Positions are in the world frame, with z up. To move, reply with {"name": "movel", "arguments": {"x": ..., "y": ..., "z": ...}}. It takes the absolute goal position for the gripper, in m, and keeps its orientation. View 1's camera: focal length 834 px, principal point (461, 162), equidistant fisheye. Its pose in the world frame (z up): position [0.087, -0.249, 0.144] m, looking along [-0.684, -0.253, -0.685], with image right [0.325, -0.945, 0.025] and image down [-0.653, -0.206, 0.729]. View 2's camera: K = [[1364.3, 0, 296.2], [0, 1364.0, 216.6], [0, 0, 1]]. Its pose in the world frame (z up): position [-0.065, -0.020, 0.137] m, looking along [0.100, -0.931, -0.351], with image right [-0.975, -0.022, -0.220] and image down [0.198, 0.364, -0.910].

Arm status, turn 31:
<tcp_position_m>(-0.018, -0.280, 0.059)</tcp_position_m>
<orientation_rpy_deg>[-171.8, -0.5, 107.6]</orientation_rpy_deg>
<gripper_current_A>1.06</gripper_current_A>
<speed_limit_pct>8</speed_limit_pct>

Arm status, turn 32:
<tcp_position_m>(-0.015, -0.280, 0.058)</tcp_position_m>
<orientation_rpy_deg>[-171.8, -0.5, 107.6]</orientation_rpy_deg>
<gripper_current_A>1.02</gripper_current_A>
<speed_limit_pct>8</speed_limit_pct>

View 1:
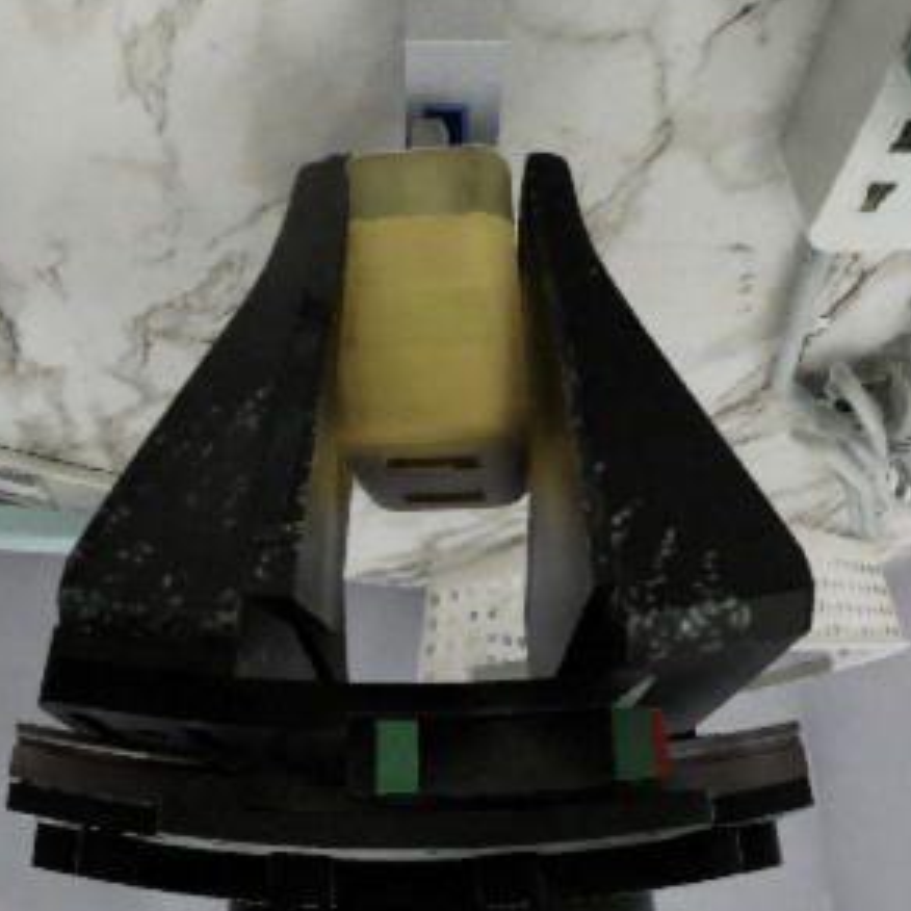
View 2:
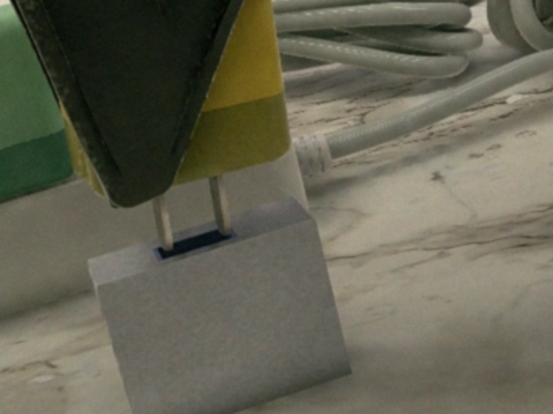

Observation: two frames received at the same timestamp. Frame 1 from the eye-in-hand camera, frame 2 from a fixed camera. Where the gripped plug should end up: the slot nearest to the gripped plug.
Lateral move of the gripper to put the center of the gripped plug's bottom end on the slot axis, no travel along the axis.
{"name": "movel", "arguments": {"x": -0.014, "y": -0.282, "z": 0.058}}
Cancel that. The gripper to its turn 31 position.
{"name": "movel", "arguments": {"x": -0.018, "y": -0.280, "z": 0.059}}
